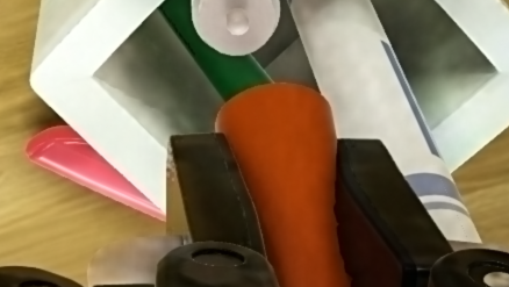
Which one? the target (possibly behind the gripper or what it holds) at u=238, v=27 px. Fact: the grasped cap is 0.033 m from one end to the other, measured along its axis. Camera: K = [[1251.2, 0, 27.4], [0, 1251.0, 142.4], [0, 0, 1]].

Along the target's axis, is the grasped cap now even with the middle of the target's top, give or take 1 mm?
No
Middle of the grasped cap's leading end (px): (273, 119)
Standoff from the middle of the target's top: 25.3 mm
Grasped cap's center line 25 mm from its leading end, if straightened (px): (296, 203)
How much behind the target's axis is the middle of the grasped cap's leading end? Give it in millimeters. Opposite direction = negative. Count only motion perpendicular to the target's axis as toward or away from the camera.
5.0
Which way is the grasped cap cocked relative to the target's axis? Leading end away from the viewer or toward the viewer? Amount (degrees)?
Toward, 26 degrees
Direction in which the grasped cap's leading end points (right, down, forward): [0.01, -0.78, 0.62]
